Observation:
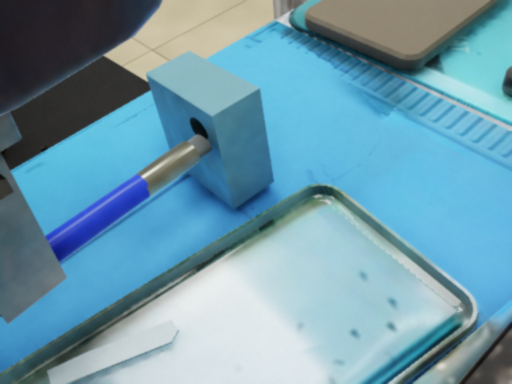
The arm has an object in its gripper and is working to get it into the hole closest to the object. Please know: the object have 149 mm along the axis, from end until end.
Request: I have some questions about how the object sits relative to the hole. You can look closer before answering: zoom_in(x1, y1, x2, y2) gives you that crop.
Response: zoom_in(140, 80, 260, 200)
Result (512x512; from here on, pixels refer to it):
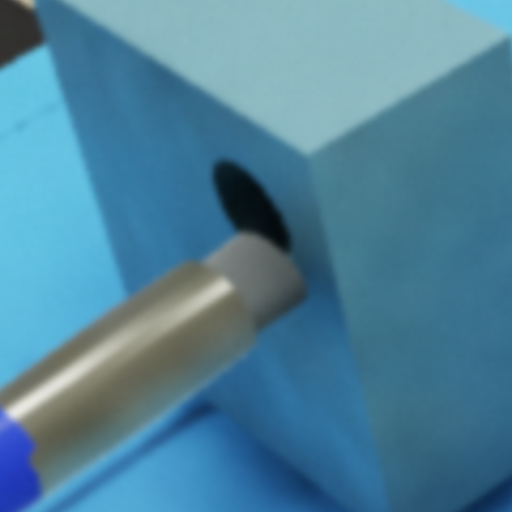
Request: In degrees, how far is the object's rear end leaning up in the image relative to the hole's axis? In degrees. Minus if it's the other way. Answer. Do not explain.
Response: -3
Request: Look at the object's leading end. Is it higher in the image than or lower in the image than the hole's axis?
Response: lower
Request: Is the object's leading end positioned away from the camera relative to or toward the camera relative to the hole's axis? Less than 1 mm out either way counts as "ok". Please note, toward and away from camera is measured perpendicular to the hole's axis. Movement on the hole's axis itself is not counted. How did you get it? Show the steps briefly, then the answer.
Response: Leading end at [271, 268], hole at [252, 214]
Gap along the axis ≈ 1.8 mm
Pushed straight in, it lands at [289, 257]
Its miss has a component of 9.4 px toward the camera
Scale that way ≈ 4.6 px/mm
Offset = 9.4 / 4.6 = 2.0 mm
Answer: toward
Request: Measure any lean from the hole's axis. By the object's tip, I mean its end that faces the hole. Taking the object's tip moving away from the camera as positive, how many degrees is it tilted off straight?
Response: 6°
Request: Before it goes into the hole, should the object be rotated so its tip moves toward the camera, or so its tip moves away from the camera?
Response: It should be rotated so its tip moves toward the camera.
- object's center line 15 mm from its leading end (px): [132, 365]
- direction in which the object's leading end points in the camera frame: [0.67, -0.55, 0.49]
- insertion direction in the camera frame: [0.76, -0.52, 0.40]
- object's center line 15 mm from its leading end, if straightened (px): [120, 360]
